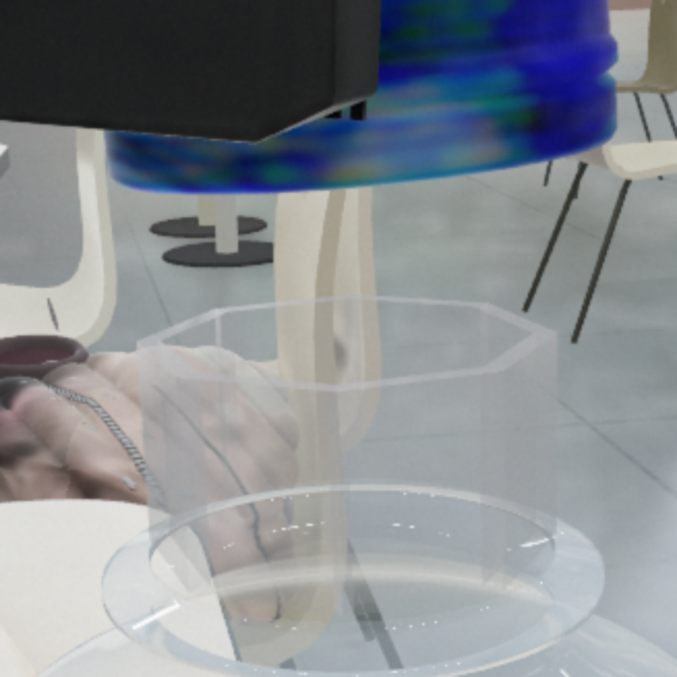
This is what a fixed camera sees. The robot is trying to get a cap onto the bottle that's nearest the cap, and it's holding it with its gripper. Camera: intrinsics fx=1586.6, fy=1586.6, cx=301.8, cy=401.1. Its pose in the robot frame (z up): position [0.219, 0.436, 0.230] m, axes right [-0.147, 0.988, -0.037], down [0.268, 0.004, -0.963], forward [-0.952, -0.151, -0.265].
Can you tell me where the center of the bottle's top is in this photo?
(345, 337)
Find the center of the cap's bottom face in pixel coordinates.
(361, 155)
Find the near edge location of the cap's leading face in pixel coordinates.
(364, 188)
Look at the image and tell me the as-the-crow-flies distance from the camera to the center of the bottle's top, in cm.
9.9 cm
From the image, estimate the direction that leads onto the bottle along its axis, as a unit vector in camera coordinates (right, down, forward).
[0.04, 0.96, 0.27]
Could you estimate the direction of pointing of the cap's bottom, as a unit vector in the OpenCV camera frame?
[0.09, 0.96, 0.26]
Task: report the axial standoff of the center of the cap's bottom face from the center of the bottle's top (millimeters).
11 mm
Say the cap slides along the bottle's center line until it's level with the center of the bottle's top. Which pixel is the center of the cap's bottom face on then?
(366, 327)
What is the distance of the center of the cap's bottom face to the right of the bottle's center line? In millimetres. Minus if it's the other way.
+1
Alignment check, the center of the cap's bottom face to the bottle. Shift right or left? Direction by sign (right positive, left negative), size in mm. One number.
-1
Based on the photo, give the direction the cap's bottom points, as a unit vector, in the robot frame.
[0.00, 0.06, -1.00]
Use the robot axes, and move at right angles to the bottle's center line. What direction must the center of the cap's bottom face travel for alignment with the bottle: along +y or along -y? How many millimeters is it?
-y, 1 mm
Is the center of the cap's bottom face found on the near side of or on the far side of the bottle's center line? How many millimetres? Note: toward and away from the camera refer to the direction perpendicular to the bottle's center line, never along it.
Far side, 2 mm
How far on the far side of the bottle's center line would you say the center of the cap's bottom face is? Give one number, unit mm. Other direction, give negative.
+2
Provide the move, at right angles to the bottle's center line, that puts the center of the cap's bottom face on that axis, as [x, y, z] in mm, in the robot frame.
[2.6, -1.0, 0.0]
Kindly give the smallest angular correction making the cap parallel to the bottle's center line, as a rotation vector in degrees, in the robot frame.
[-3, 0, 0]
